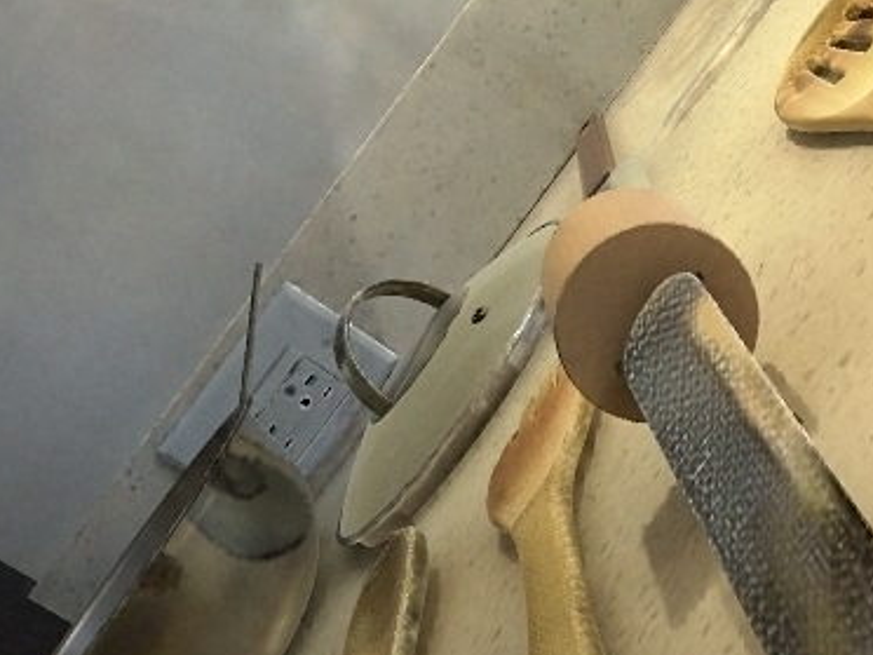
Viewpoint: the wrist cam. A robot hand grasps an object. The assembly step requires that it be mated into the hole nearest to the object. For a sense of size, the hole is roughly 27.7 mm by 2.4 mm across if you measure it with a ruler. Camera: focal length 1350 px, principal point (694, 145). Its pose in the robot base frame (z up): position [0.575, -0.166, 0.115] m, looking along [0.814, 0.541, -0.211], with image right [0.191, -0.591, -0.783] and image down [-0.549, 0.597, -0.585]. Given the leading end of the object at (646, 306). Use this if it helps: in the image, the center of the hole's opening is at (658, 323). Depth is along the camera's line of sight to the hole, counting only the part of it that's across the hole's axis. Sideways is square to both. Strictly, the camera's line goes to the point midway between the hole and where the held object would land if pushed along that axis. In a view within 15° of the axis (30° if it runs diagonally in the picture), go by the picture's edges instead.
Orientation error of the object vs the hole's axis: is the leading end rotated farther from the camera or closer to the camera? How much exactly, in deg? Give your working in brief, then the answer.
If it were straight, the object would be seen about 16° from end-on
It's seen about 36° from end-on
Its tail end leans 36 - 16 = 20° farther from the camera, so its leading end points closer to the camera
So: 20° closer
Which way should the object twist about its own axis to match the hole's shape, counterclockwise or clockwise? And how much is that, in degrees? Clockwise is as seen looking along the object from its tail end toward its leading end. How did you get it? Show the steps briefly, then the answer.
Across its leading end, its midline runs from (627, 334) to (664, 277)
Matched to the hole, that would run from (621, 331) to (670, 280)
So it's rolled about 13° counterclockwise
So: 13° clockwise
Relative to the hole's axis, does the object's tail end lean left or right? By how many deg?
1° right
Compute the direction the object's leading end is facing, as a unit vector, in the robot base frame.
[0.85, 0.43, 0.32]
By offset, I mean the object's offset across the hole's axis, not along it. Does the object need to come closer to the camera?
No.
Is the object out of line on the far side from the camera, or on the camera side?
On the camera side, 5.7 mm.
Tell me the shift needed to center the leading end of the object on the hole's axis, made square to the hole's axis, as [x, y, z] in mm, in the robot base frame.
[-1.1, 1.6, -5.4]
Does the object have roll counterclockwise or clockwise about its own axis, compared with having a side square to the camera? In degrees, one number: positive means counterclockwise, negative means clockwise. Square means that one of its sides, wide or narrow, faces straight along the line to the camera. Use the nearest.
29
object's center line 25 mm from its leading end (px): (686, 370)
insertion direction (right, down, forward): [-0.17, -0.12, 0.98]
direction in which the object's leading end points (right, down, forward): [-0.34, -0.39, 0.85]
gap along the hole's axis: 3.5 mm
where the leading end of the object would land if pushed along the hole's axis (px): (643, 302)
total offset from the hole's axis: 5.7 mm
